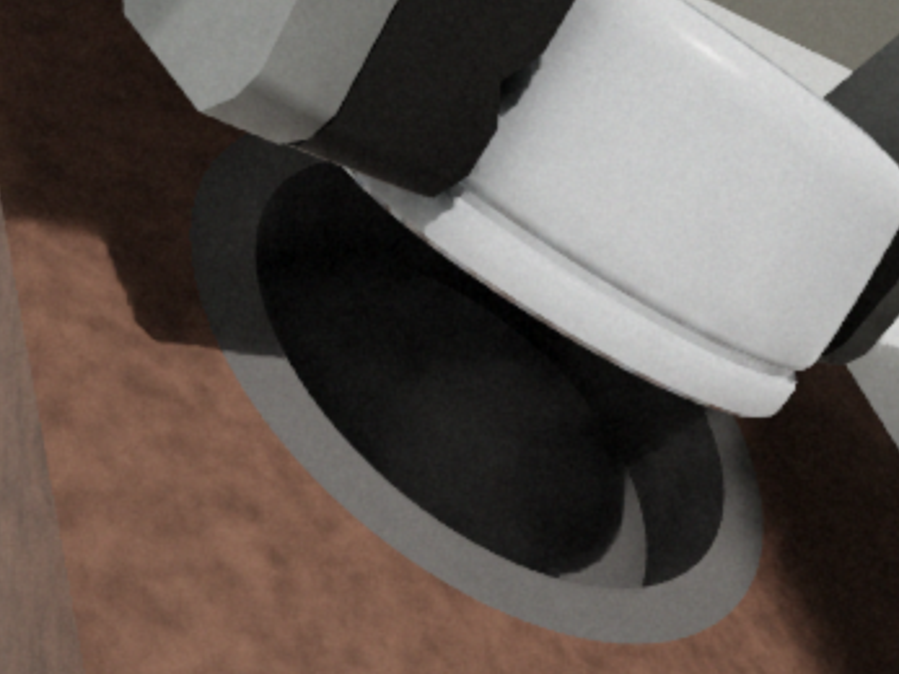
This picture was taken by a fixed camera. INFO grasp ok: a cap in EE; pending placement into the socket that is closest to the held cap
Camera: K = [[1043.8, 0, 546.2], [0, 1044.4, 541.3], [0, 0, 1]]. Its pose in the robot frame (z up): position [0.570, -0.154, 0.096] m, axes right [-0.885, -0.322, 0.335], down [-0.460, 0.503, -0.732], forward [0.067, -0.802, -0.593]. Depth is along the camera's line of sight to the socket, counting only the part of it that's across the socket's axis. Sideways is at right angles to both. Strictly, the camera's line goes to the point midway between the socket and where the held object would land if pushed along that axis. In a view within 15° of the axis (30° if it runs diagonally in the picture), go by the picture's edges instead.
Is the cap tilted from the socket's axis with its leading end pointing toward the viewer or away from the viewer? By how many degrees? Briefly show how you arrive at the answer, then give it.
If it were straight, the cap would be seen about 64° from end-on
It's seen about 80° from end-on
Its back end leans 80 - 64 = 16° away from the viewer, so its leading end points toward the viewer
=> Toward, 16 degrees

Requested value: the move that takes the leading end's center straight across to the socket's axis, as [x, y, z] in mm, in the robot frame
[-1.8, -1.3, -0.5]

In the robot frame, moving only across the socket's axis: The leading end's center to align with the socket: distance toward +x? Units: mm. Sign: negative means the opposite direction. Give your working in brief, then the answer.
Move to the right ≈ 1.9 mm, along [-0.96, -0.05, -0.29]
Move away from the viewer ≈ 1.2 mm, along [0.04, -1.00, 0.04]
x: 1.9 × -0.96 + 1.2 × 0.04 = -1.8 mm
=> -1.8

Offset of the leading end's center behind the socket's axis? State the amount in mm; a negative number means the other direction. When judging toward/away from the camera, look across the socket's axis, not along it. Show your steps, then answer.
Leading end at [558, 266], socket at [516, 356]
Gap along the axis ≈ 9.3 mm
Pushed straight in, it lands at [494, 347]
Its miss has a component of 7.6 px toward the viewer
Scale that way ≈ 6.29 px/mm
Offset = 7.6 / 6.29 = 1.2 mm
=> -1.2

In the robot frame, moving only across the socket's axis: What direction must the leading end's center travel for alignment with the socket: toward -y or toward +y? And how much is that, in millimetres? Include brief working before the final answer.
Move to the right ≈ 1.9 mm, along [-0.96, -0.05, -0.29]
Move away from the viewer ≈ 1.2 mm, along [0.04, -1.00, 0.04]
y: 1.9 × -0.05 + 1.2 × -1.0 = -1.3 mm
=> -y, 1.3 mm

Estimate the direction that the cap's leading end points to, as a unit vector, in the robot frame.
[0.13, 0.25, -0.96]

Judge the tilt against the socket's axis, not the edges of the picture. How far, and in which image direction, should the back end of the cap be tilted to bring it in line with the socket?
8° to the right

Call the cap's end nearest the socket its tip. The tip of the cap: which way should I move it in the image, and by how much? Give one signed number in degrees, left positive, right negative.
8°

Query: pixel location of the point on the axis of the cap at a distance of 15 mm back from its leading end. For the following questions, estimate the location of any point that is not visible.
[667, 85]

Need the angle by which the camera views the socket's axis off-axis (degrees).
59 degrees

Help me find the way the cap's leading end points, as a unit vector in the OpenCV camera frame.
[-0.52, 0.77, 0.38]

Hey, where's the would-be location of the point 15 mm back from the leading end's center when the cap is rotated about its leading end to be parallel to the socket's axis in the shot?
[684, 109]
